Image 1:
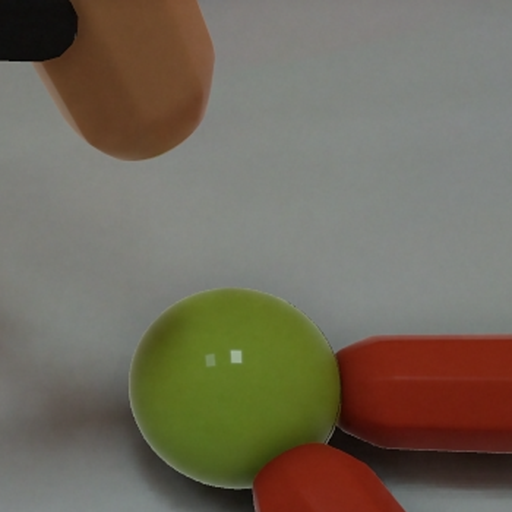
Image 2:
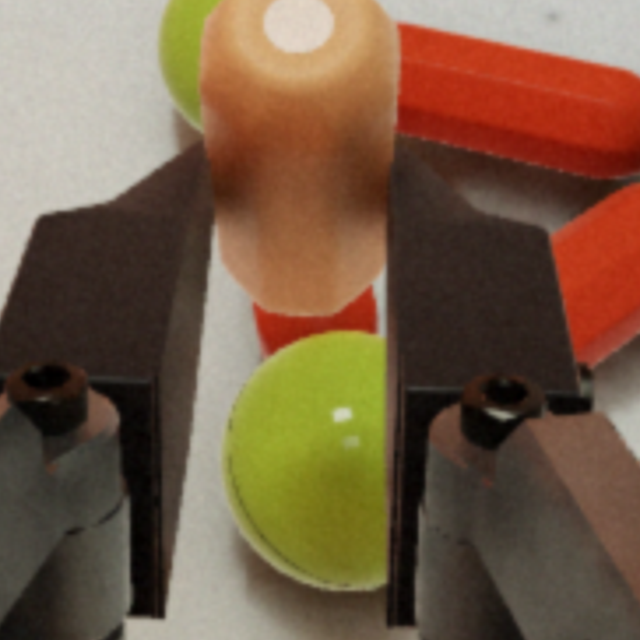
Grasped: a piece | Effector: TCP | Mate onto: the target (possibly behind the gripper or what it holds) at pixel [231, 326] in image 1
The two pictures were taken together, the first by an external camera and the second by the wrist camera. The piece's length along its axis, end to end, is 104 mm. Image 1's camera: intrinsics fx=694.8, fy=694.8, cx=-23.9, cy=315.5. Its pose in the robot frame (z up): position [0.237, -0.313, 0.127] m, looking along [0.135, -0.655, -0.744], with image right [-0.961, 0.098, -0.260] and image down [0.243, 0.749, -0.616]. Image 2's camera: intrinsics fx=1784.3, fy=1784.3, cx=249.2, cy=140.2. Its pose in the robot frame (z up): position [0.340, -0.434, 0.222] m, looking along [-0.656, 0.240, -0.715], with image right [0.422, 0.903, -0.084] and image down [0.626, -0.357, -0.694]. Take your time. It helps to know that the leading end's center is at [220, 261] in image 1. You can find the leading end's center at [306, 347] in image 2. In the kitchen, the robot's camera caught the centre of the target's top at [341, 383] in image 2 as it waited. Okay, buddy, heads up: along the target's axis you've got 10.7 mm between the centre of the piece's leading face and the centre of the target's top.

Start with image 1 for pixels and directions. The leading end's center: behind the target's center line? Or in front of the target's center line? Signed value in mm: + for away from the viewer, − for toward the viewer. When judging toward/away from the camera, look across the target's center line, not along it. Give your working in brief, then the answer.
Image 1: leading end at [220, 261], target at [231, 326]
Image 2: leading end at [306, 347], target at [341, 383]
Let g be the gap along the axis, d the offset away from image 1's camera, and s the offset to the right in image 1
s ≈ -1.7 mm
In image 1 it looks 9.7 mm out along the axis: 0.6 g + 0.8 d + 0.01 s = 9.7
In image 2 it looks -3.9 mm across the axis (right is positive): -1.0 d - 0.08 s = -3.9
Solving: g = 10.8 mm, d = 4.0 mm
Final answer: 4.0
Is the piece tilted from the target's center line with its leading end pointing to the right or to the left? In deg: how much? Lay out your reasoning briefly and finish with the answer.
Leading end at [220, 261]
30 mm back along its center line: [145, 104]
If it were straight, that would be at [220, 87]
The difference has a component of 75.7 px to the left
At about 8.79 px/mm, that's 75.7 / 8.79 = 8.6 mm
Its rear end leans asin(8.6 / 30) = 17° that way, so its leading end points to the right
Final answer: Right, 17°
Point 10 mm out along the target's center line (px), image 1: [232, 285]
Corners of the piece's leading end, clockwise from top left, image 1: [130, 266], [239, 189], [327, 255], [197, 342]
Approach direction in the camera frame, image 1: [0.26, 0.62, 0.74]
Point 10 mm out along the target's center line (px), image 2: [337, 335]
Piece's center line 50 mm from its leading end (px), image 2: [301, 165]
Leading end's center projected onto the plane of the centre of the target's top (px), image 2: [311, 398]
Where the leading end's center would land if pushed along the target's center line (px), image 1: [220, 306]
